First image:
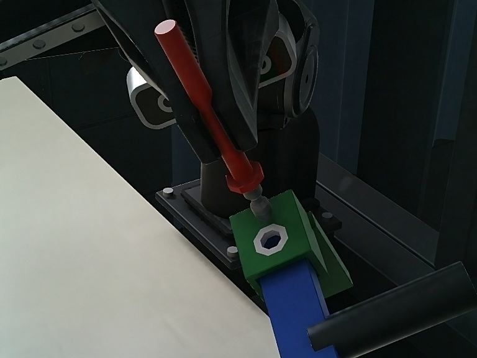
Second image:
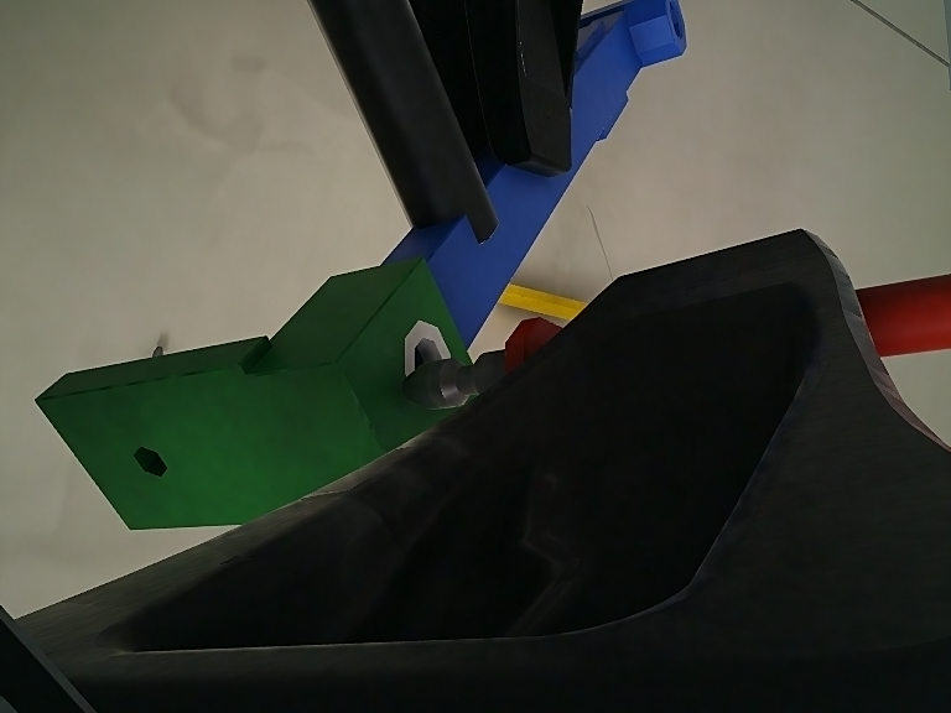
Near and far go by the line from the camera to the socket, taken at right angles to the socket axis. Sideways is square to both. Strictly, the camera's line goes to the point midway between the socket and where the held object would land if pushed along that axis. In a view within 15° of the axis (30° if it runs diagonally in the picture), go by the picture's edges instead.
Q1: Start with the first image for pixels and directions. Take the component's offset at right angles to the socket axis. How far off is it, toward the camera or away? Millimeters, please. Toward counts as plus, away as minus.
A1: -7.0 mm

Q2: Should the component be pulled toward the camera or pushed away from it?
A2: pulled

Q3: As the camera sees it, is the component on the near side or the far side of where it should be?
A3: the far side

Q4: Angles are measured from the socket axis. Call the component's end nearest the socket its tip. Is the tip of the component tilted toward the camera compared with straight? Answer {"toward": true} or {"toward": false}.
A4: {"toward": true}

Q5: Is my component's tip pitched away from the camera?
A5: No.

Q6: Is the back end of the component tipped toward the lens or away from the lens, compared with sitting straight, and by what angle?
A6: Away from the lens, 3.9°

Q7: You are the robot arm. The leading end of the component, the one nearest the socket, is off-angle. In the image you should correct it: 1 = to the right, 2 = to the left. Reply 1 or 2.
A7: 1
